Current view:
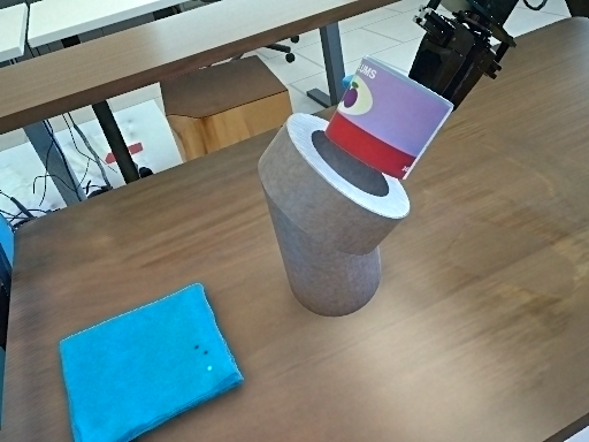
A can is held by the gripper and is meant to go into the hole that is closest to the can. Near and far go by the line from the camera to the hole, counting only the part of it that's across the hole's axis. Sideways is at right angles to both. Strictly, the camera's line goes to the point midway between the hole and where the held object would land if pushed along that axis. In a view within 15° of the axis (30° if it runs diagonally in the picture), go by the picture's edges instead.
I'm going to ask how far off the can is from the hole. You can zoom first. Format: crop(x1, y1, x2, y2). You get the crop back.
crop(270, 40, 480, 250)
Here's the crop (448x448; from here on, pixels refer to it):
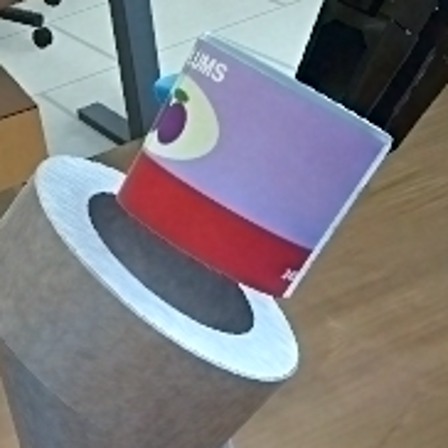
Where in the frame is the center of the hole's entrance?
(172, 261)
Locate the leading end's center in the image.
(202, 245)
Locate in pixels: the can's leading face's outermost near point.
(190, 257)
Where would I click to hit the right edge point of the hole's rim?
(253, 327)
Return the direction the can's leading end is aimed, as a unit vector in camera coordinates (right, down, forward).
[-0.47, 0.82, 0.32]
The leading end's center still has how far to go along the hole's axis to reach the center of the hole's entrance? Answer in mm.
8 mm
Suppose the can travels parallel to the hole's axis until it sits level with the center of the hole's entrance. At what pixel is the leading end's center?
(186, 265)
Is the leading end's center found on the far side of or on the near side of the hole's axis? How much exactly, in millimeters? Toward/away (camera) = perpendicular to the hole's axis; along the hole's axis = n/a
Unclear from this view: somewhere between 3 mm to the far side and 13 mm to the far side. I'd look again from closer, or from another side.
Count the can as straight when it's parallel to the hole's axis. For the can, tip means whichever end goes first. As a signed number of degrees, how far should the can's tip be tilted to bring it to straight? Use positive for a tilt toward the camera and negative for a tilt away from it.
-9°
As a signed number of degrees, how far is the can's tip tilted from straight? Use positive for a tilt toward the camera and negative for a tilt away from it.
+9°
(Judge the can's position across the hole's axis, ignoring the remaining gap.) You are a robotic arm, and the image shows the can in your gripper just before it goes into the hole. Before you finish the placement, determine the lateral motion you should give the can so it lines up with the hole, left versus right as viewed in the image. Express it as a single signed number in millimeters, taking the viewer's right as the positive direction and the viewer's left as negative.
-4 mm
